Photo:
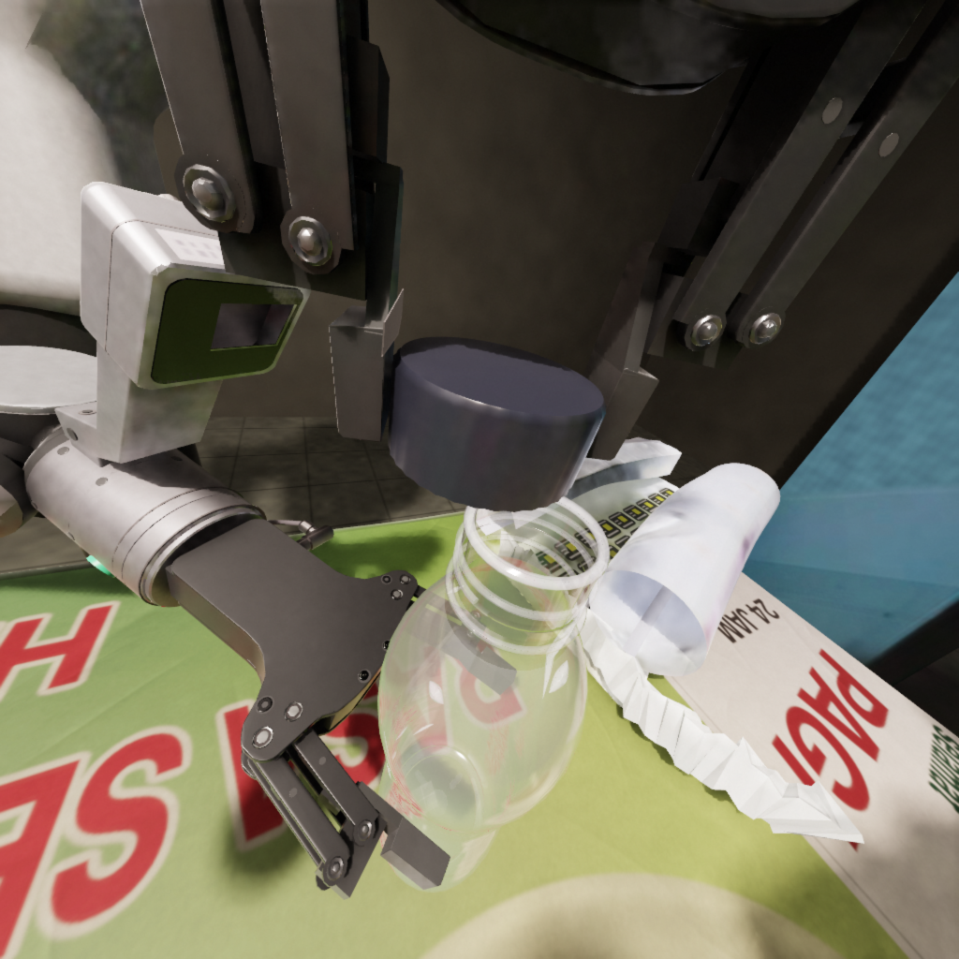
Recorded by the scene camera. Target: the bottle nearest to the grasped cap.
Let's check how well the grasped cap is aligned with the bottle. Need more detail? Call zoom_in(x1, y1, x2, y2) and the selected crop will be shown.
zoom_in(260, 290, 670, 700)
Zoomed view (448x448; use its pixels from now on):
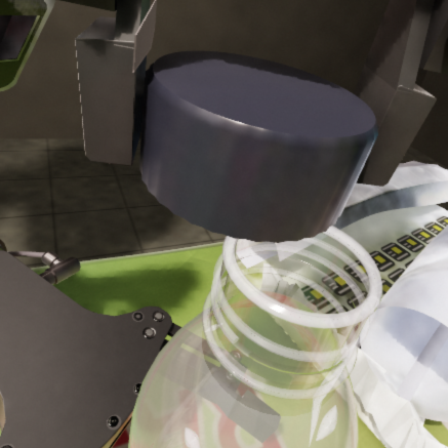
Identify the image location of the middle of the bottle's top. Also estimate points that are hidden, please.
(304, 256)
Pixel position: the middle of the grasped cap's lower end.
(244, 174)
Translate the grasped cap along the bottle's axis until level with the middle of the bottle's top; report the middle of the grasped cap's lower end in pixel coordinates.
(232, 226)
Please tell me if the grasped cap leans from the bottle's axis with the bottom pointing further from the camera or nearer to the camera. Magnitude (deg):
Further, 2.4°
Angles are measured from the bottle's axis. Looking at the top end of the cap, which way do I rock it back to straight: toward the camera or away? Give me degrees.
Away from the camera, 2.4°
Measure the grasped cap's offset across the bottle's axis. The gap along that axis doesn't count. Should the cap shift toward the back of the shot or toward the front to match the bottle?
Toward the front
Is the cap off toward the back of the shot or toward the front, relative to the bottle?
Toward the back
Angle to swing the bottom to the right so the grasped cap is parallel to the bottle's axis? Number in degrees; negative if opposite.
+1.7
